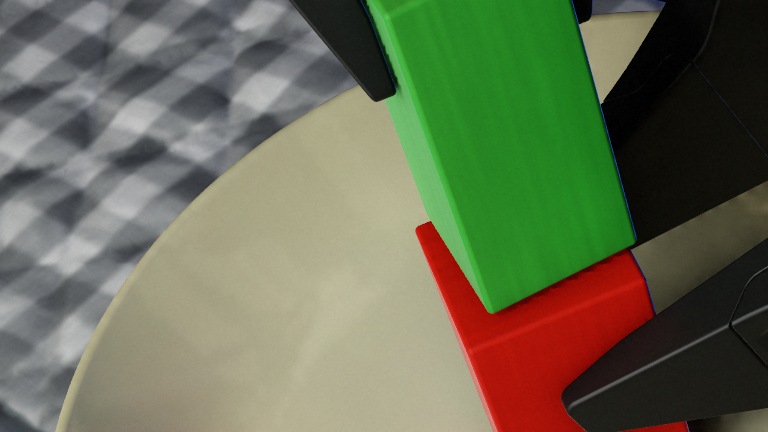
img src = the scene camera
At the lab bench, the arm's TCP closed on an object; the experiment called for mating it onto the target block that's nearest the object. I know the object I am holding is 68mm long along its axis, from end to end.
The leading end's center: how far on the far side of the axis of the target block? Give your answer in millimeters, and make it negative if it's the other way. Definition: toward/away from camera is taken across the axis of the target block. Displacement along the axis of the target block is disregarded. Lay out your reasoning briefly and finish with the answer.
Leading end at (530, 229), target block at (526, 250)
Gap along the axis ≈ 1.2 mm
Pushed straight on, it lands at (531, 233)
Its miss has a component of 14.8 px away from the camera
Scale that way ≈ 4.26 px/mm
Offset = 14.8 / 4.26 = 3.5 mm
Answer: 3.5
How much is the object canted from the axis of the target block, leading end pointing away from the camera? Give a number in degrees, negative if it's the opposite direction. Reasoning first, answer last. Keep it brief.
If it were straight, the object would be seen about 44° from end-on
It's seen about 44° from end-on
Its top leans 44 - 44 = 0°
Answer: 0
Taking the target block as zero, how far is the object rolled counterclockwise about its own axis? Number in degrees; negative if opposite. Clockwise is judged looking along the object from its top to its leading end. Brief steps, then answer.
Across its leading end, its midline runs from (457, 264) to (602, 193)
Matched to the target block, that would run from (454, 259) to (606, 198)
So it's rolled about 6° counterclockwise
Answer: 6
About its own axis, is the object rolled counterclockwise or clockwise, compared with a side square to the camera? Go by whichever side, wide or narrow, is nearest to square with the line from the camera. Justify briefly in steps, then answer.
Across its leading end, its midline runs from (457, 264) to (602, 193)
Square to the camera, that would run from (452, 253) to (608, 204)
So it's rolled about 12° counterclockwise
Answer: counterclockwise
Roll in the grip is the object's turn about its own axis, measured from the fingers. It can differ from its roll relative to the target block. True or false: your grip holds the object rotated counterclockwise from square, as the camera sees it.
True
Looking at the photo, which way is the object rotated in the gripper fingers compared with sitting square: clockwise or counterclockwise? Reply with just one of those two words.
counterclockwise
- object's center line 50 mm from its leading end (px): (461, 13)
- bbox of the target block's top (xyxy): [411, 155, 648, 351]
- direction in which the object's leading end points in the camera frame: [0.26, 0.67, 0.70]
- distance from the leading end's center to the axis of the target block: 3.9 mm
